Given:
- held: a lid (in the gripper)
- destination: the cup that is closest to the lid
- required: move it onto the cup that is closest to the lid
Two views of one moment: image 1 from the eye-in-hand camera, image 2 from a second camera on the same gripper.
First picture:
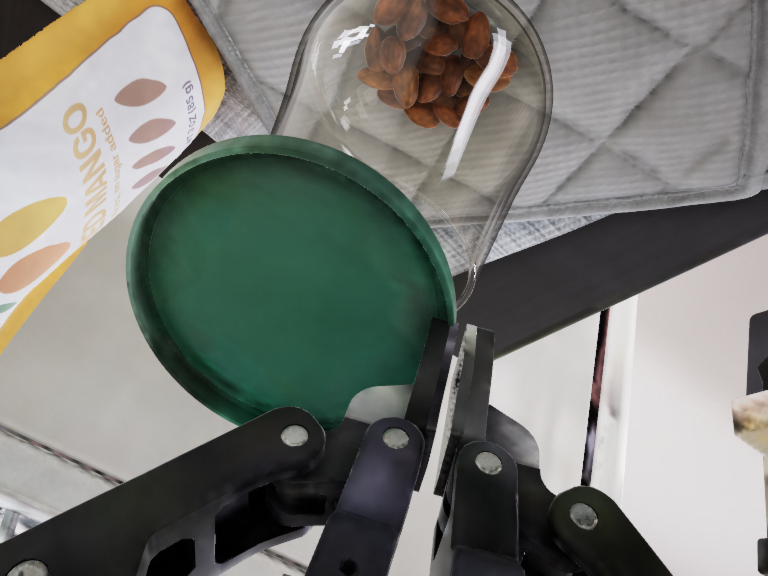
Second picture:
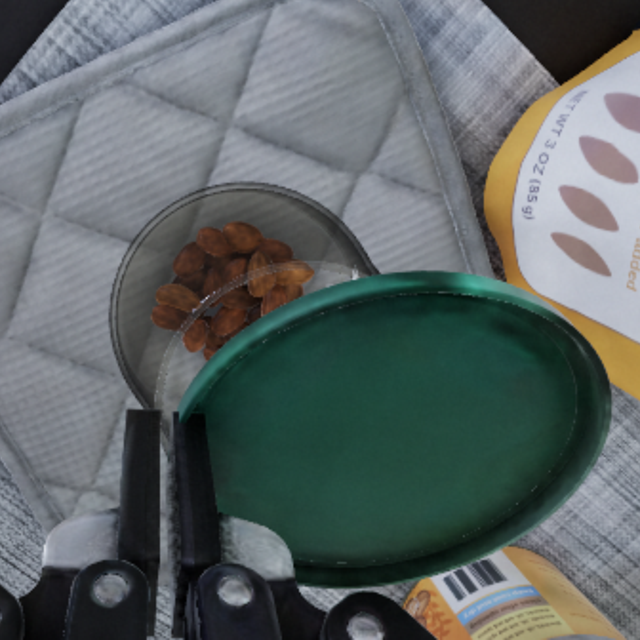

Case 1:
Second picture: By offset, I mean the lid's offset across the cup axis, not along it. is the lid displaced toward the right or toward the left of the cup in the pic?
toward the right
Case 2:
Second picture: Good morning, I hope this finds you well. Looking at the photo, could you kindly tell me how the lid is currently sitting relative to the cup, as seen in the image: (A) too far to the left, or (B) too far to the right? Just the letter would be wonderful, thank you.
B
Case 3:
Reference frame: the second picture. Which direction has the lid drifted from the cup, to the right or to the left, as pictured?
It has drifted to the right.
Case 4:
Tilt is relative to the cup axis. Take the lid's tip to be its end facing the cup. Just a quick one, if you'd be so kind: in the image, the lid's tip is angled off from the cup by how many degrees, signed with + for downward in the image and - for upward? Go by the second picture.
-22°
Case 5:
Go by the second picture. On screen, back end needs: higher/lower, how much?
Higher, 22°
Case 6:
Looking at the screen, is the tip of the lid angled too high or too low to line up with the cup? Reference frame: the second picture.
Too high
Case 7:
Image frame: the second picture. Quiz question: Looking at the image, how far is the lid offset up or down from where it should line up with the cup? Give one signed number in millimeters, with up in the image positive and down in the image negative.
-1.5 mm
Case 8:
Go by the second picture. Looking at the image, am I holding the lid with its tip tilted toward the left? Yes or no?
No
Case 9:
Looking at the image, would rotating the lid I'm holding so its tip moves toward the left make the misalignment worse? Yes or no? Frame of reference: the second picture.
No
